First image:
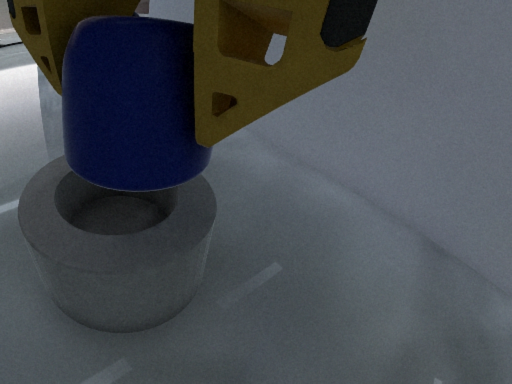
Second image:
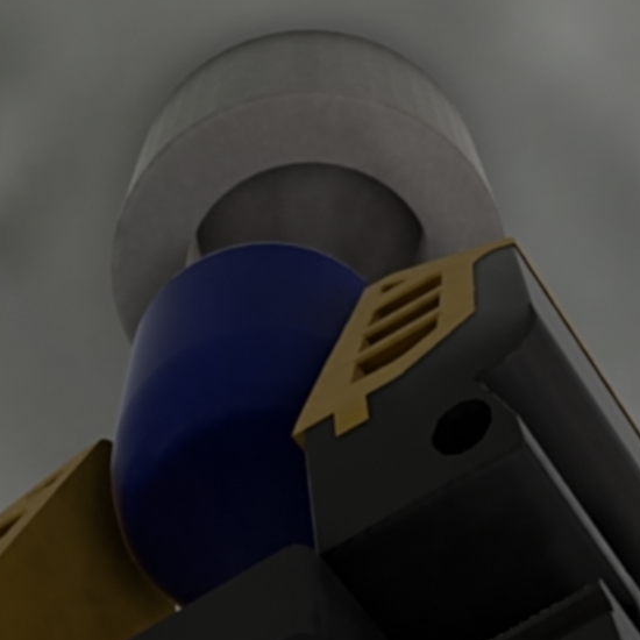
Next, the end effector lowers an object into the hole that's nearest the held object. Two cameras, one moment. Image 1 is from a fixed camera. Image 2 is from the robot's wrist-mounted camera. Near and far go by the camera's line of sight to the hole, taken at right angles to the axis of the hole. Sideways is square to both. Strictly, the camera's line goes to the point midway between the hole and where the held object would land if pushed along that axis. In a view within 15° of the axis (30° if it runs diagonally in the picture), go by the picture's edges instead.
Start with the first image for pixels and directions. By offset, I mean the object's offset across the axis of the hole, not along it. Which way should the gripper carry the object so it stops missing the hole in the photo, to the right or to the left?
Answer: It should carry it to the left.
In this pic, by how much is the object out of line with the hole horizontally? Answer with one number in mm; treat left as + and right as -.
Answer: -6.9 mm
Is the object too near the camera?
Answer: Yes
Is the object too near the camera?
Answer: Yes
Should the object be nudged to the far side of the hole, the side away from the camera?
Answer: Yes
